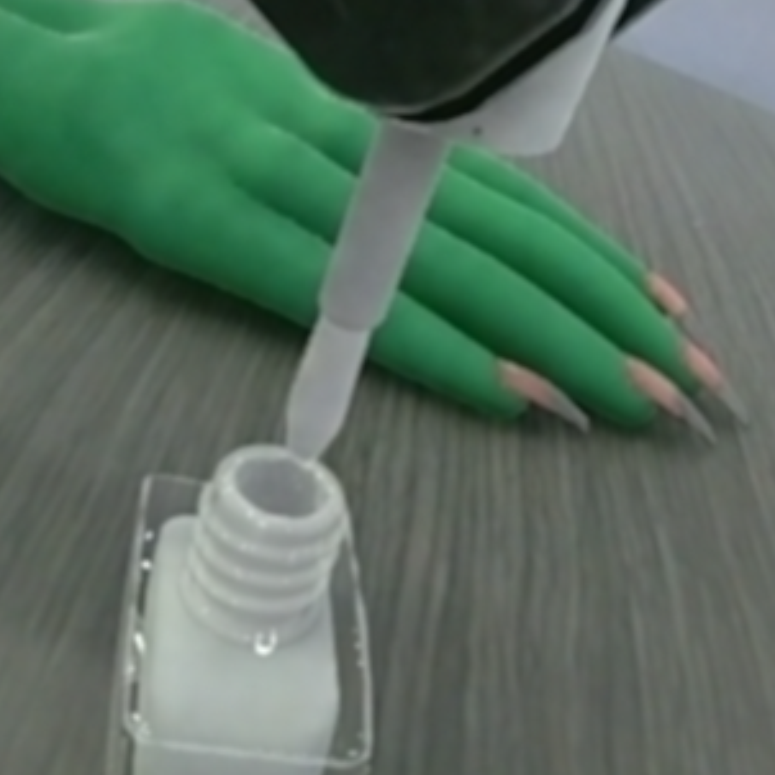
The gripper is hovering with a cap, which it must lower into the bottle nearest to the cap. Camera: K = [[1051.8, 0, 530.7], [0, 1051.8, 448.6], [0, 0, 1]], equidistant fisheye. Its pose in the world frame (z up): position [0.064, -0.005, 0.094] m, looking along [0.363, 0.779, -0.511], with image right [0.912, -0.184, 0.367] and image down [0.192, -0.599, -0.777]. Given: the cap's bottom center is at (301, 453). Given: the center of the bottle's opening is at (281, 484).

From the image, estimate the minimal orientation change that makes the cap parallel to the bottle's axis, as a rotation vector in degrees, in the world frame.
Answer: [-1, 0, 0]
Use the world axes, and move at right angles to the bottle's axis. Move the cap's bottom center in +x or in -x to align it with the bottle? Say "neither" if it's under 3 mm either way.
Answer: neither
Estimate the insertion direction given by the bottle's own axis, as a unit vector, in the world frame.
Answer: [0.00, 0.00, -1.00]
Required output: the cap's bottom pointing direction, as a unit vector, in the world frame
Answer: [-0.01, 0.02, -1.00]
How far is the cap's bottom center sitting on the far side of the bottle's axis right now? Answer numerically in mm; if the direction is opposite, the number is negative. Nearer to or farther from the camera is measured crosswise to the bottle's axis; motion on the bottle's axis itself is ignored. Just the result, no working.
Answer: -5.1
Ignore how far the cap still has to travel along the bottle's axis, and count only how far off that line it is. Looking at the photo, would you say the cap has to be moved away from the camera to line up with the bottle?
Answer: Yes
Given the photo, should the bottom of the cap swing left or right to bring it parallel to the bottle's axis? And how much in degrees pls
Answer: right, 1°
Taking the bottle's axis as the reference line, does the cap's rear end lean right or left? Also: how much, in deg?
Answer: right, 1°
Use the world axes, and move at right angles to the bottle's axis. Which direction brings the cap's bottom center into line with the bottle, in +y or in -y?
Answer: +y
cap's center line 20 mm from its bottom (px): (390, 198)
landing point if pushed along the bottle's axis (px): (278, 527)
